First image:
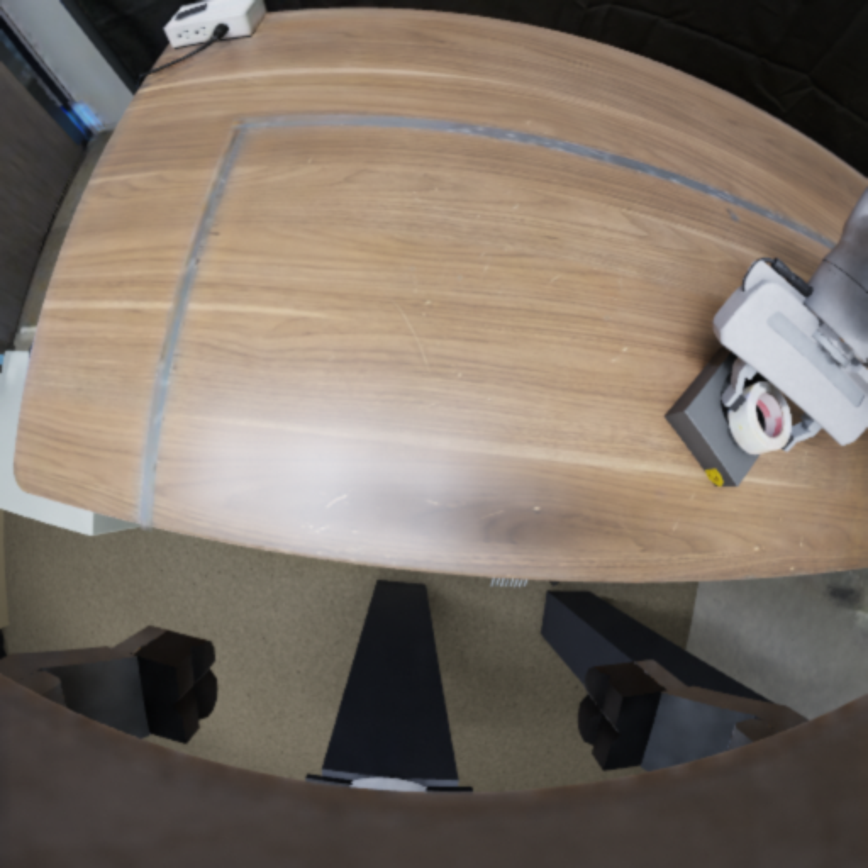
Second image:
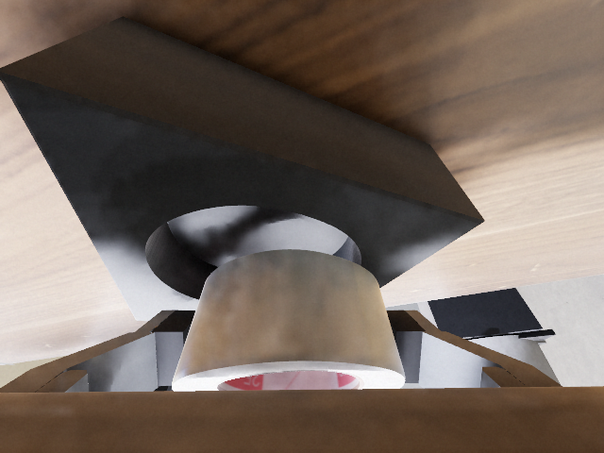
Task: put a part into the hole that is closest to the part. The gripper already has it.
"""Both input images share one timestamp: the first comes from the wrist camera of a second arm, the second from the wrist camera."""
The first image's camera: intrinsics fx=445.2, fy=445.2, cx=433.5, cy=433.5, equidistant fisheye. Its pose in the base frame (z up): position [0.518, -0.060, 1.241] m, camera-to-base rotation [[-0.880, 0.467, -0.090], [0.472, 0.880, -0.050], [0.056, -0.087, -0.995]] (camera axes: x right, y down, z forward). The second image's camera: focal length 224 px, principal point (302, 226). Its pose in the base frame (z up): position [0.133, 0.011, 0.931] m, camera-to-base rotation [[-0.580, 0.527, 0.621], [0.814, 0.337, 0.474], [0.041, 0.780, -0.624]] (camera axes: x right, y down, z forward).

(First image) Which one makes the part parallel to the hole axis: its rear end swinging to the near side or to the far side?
Near side
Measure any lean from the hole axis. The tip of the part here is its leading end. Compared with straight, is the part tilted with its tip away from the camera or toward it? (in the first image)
It's tilted with its tip toward the camera.
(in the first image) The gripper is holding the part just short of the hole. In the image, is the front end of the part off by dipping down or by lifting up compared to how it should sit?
down
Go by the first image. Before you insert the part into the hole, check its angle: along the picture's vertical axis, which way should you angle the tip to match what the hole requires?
Up
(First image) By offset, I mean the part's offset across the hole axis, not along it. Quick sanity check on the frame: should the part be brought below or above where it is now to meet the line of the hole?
Above
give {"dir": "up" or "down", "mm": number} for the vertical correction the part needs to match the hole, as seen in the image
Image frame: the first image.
{"dir": "up", "mm": 19.3}
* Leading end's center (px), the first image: (751, 422)
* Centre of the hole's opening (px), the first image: (745, 403)
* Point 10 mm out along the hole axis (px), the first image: (751, 402)
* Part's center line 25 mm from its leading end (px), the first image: (768, 416)
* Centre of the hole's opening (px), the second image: (260, 275)
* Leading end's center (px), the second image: (292, 302)
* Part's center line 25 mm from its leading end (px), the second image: (291, 377)
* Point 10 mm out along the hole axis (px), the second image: (257, 303)
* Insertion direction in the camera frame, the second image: [-0.04, -0.78, 0.62]
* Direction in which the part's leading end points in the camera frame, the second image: [-0.02, -0.70, 0.71]
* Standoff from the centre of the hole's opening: 0.0043 m
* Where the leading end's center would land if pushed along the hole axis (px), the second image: (292, 292)
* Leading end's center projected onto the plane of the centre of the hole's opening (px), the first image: (748, 422)
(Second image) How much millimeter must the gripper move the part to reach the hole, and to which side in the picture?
12.1 mm to the left
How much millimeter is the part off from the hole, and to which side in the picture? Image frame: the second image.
12.1 mm to the right
